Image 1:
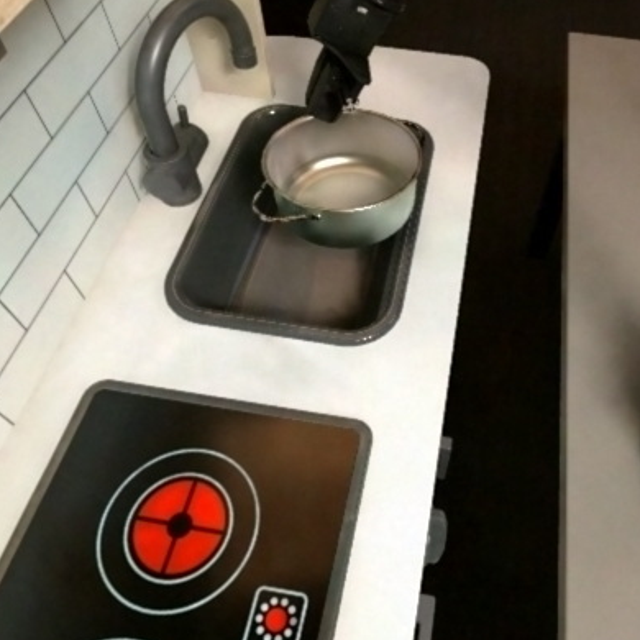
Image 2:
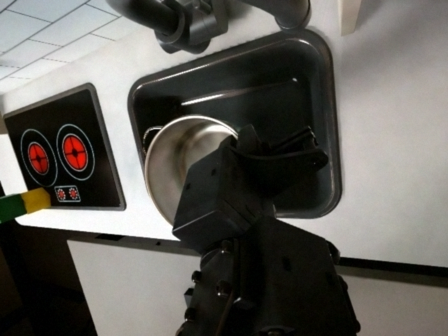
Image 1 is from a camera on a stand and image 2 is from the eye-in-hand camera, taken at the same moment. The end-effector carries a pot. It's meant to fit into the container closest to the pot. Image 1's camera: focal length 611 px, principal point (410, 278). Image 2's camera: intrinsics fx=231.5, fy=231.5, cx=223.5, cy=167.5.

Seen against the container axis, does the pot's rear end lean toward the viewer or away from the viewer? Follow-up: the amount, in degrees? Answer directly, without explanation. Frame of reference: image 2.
toward, 4°
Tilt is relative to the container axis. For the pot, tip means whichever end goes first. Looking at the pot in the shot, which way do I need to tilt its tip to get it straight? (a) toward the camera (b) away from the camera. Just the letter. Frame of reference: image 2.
a
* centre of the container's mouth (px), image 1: (311, 204)
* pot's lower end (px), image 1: (347, 205)
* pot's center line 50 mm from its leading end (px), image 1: (343, 157)
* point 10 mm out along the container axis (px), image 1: (310, 196)
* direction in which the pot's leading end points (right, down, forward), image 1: [-0.02, 0.64, 0.77]
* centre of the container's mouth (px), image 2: (215, 142)
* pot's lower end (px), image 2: (219, 169)
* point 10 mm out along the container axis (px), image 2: (211, 144)
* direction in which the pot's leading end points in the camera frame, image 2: [0.37, -0.21, 0.90]
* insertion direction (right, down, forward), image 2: [0.43, -0.24, 0.87]
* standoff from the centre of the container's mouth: 0.3 cm
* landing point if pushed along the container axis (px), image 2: (220, 168)
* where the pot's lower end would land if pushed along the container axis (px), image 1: (347, 208)
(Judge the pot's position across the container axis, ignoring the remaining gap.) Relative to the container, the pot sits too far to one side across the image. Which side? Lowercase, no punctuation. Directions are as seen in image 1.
right
